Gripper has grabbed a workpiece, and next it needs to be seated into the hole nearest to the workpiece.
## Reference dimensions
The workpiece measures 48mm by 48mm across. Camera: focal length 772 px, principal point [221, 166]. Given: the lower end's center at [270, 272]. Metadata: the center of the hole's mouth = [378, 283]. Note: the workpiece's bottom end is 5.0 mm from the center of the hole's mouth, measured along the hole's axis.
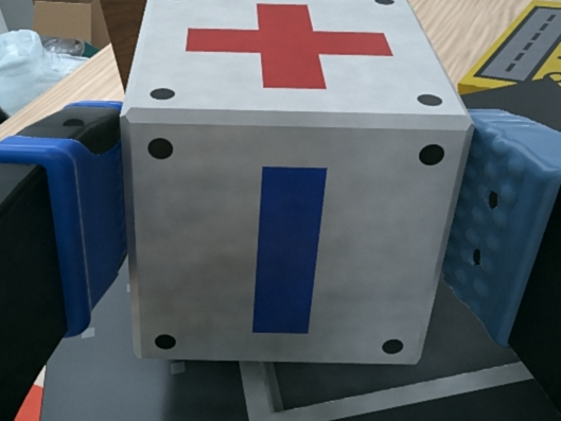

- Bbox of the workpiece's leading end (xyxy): [132, 196, 420, 370]
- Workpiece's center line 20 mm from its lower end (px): [276, 186]
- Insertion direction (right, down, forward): [0.17, 0.84, 0.52]
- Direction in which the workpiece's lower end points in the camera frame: [-0.02, 0.84, 0.55]
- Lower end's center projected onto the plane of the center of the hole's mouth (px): [274, 291]
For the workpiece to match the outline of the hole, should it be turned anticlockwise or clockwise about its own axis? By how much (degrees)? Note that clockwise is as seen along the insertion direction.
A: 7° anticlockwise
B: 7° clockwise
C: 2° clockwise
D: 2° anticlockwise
A
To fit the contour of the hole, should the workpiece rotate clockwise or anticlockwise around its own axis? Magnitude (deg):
7° anticlockwise
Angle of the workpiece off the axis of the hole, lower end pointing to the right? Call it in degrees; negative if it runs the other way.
-11
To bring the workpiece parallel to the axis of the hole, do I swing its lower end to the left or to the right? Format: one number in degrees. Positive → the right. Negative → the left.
11
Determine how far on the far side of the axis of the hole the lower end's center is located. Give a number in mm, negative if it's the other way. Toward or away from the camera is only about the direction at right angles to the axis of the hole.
1
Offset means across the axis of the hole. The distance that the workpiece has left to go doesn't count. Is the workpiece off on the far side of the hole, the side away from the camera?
Yes
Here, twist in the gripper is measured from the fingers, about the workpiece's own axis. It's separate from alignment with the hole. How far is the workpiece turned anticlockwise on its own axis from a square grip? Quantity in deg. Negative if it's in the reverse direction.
1
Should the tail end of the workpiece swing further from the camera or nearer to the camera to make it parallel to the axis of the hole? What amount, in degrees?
1° further
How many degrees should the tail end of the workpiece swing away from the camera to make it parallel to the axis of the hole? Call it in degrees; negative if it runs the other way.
1
